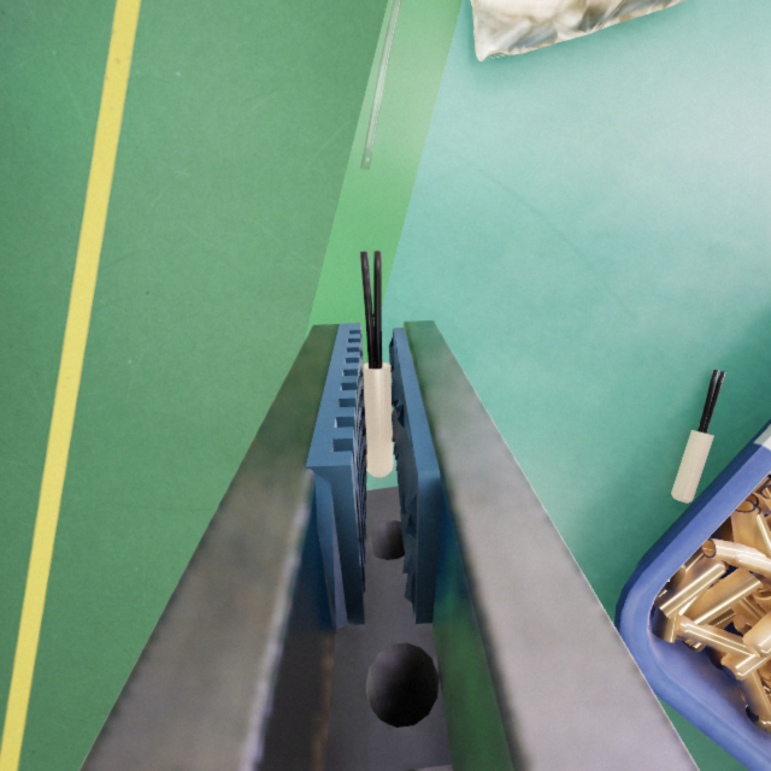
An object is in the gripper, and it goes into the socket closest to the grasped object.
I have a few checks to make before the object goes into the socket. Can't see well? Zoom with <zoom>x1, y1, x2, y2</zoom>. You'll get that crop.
<zoom>250, 370, 540, 660</zoom>
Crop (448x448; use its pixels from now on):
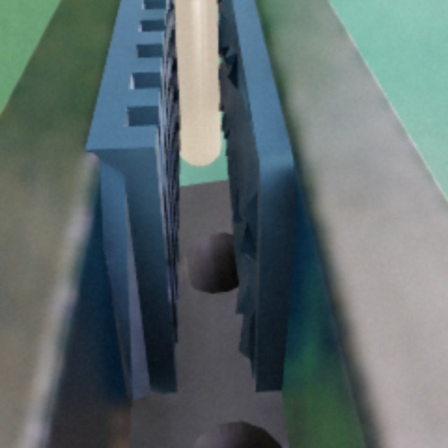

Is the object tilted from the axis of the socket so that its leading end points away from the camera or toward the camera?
toward

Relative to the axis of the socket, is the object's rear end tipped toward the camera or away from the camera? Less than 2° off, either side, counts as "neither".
away

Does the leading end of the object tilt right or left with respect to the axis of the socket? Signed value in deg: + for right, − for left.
-7

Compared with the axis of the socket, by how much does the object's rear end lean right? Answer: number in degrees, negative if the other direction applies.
7
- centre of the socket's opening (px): x=218, y=261
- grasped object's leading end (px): x=200, y=158
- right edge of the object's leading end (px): x=221, y=156
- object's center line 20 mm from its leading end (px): x=194, y=17
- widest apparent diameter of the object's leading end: 42 px
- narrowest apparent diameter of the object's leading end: 22 px
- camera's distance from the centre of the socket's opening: 9.3 cm
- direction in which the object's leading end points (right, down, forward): [0.03, 0.95, 0.30]
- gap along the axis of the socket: 19.2 mm
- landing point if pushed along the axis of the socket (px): x=218, y=266
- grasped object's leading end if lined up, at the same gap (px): x=200, y=154
